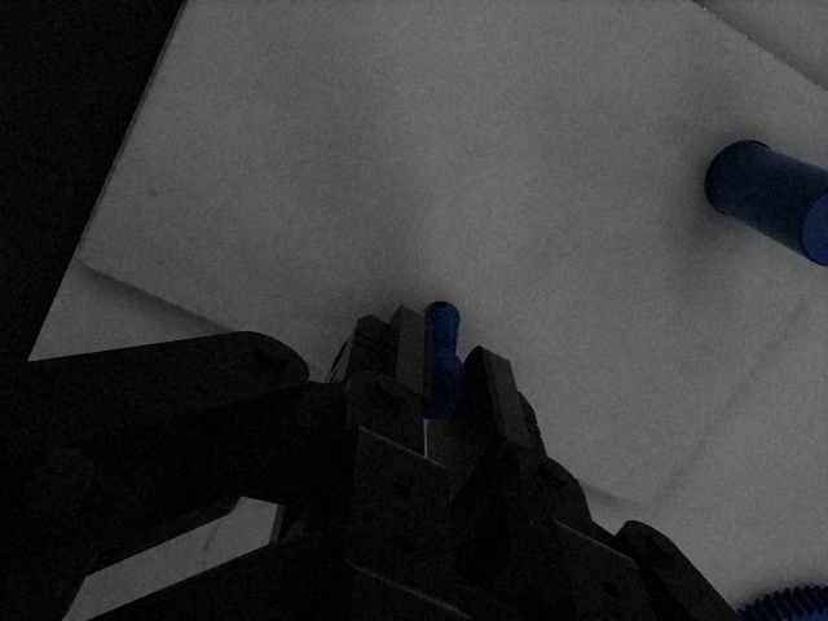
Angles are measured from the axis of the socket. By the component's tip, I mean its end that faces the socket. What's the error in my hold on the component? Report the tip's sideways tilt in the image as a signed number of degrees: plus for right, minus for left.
14°
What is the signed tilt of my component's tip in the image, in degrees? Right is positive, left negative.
14°
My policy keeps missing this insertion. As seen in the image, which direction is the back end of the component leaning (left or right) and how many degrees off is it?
Left, 14 degrees
